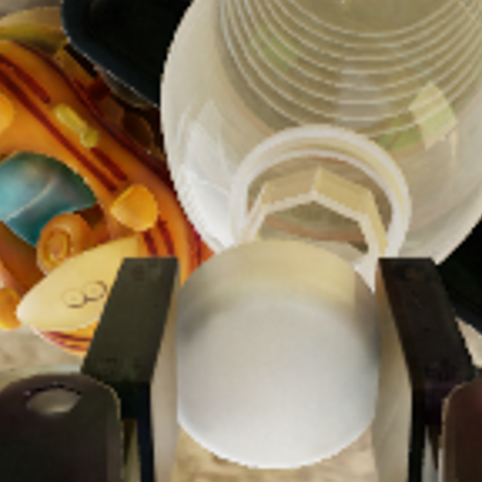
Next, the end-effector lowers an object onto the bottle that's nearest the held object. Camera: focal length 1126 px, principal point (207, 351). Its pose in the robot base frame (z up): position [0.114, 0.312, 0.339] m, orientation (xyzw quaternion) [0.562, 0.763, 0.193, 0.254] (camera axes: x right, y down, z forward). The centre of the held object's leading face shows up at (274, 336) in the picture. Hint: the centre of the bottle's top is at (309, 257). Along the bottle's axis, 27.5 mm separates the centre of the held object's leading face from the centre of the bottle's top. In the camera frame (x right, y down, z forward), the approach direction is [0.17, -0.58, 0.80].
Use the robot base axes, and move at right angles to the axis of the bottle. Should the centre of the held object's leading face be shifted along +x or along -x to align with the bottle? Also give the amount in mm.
4.4 mm +x
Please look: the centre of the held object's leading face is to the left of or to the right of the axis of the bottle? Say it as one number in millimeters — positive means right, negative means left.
-2.5
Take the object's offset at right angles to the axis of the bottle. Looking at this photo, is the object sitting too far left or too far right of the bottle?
It's sitting too far left.
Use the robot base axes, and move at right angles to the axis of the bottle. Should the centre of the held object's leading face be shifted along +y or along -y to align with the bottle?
+y
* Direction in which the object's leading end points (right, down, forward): [0.04, -0.53, 0.85]
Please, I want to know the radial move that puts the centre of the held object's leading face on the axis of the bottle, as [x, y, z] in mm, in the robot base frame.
[4.4, 3.1, 0.0]
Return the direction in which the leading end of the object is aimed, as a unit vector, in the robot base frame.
[0.10, -0.10, -0.99]
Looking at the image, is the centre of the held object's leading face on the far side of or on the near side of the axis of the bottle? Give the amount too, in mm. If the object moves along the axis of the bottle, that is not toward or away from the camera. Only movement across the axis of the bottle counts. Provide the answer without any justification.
4.7 mm to the near side
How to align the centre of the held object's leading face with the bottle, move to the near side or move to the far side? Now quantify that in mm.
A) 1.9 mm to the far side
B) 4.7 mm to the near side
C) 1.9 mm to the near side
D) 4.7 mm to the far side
D
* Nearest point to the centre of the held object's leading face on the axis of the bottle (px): (288, 370)
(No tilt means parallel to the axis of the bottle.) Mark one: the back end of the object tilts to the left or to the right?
right
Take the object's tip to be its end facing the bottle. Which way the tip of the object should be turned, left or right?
It should be turned to the right.
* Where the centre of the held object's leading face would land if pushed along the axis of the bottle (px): (297, 226)
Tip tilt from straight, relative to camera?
5° away from the camera.
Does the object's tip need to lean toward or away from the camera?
It needs to lean toward the camera.
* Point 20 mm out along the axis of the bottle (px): (294, 336)
